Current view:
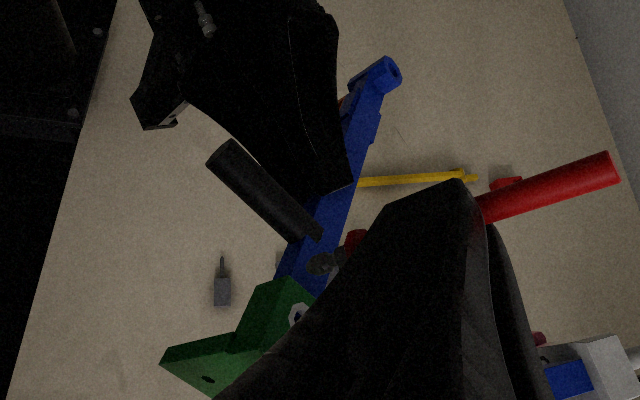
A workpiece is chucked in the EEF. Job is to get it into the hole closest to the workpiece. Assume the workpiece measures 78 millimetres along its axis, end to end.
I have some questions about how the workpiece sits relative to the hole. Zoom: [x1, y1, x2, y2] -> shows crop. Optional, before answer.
[250, 200, 400, 350]
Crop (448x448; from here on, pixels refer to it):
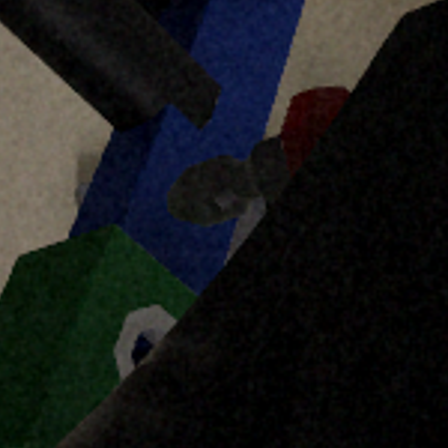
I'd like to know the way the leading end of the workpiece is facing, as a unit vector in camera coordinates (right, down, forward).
[-0.72, 0.33, 0.61]
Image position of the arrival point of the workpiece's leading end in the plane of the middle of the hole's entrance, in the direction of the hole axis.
(87, 232)
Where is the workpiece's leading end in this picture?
(175, 203)
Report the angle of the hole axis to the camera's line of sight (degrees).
45 degrees
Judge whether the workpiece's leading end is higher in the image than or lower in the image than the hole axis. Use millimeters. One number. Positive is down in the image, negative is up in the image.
-14.5
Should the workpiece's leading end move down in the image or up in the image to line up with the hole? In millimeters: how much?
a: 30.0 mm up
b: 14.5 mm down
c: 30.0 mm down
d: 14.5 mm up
b
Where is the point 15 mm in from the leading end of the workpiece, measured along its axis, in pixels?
(291, 164)
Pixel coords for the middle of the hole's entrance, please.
(155, 360)
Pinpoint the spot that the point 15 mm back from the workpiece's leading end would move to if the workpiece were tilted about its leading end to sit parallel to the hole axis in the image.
(292, 165)
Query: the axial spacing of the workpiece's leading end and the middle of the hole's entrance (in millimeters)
13.1 mm
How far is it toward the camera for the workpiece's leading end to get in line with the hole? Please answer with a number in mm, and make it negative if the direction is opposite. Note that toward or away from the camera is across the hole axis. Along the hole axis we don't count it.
-5.1
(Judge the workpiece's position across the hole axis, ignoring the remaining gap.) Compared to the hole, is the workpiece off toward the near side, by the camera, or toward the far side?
Toward the near side, 5.1 mm.
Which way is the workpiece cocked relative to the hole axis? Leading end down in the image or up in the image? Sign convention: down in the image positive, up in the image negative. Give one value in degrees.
0
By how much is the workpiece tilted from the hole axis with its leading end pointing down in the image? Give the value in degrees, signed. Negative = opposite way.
0
